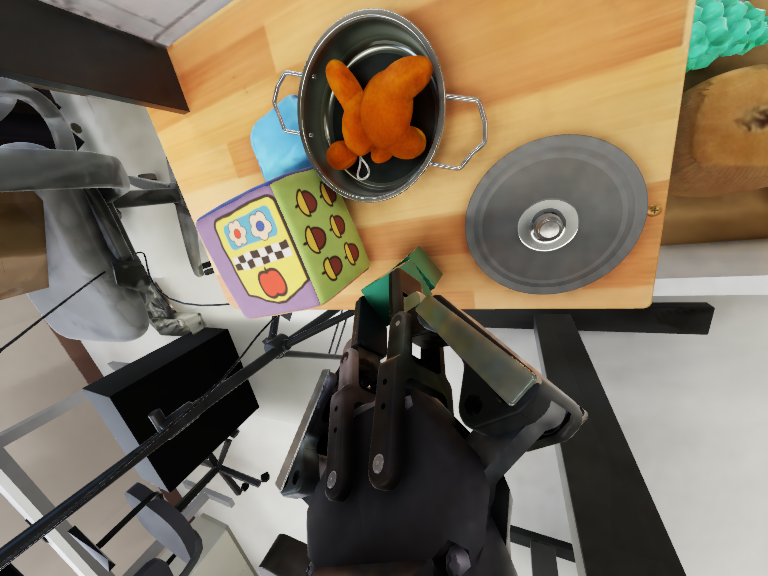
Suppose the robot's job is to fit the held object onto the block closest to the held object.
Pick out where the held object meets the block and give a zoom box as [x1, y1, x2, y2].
[370, 220, 470, 320]
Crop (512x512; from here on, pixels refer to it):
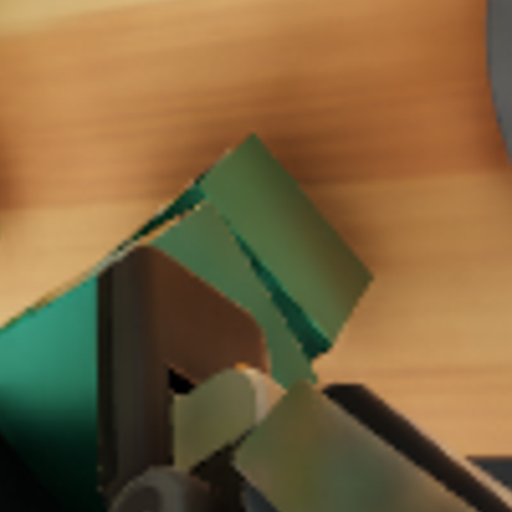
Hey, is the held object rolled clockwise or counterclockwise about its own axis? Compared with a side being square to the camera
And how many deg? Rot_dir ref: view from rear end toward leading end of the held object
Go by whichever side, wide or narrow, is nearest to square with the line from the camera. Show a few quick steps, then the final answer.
Across its leading end, its midline runs from (126, 246) to (233, 424)
Square to the camera, that would run from (110, 259) to (251, 413)
So it's rolled about 13° clockwise
Answer: 13° clockwise
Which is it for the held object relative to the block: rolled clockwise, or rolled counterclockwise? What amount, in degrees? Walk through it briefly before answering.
Across its leading end, its midline runs from (126, 246) to (233, 424)
Matched to the block, that would run from (115, 254) to (245, 417)
So it's rolled about 8° clockwise
Answer: 8° clockwise
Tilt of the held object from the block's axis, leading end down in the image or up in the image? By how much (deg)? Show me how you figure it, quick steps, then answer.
Leading end at (180, 336)
10 mm back along its center line: (154, 359)
If it were straight, that would be at (156, 363)
The difference has a component of 4.0 px up in the image
At about 6.85 px/mm, that's 4.0 / 6.85 = 0.6 mm
Its rear end leans asin(0.6 / 10) = 3° that way, so its leading end points down in the image
Answer: 3° down
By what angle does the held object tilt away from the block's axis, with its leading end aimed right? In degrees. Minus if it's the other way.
1
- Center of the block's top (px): (188, 324)
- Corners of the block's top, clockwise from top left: (52, 301), (194, 181), (334, 348), (182, 454)
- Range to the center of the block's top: 19.8 cm
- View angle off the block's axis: 28°
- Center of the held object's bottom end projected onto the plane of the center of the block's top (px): (187, 327)
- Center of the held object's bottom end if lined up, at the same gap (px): (181, 332)
